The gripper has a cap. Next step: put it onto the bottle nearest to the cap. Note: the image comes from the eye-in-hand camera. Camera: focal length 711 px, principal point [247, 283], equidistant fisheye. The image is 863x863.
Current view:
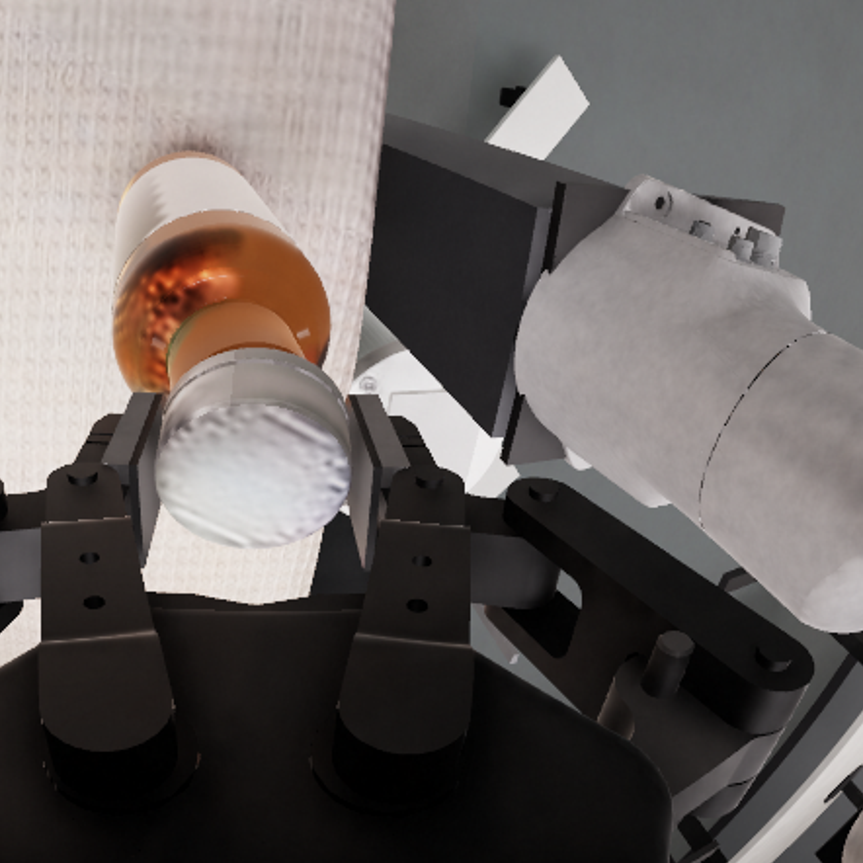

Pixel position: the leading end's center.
[255, 426]
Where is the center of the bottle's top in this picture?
[248, 410]
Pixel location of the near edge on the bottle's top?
[223, 347]
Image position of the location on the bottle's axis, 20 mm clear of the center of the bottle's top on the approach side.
[267, 457]
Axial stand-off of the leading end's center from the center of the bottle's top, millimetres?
8 mm
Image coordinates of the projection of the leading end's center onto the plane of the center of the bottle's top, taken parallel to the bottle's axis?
[248, 410]
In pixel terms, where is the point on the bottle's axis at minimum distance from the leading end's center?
[255, 427]
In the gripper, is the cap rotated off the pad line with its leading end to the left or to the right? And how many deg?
0°
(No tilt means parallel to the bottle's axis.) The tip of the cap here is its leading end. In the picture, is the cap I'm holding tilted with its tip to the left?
No
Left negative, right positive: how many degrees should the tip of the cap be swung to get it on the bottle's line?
-13°
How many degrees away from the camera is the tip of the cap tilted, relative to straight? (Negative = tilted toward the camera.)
-2°
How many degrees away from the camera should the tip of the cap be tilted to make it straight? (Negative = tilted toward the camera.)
2°
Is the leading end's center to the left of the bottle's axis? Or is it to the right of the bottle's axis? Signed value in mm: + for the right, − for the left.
0
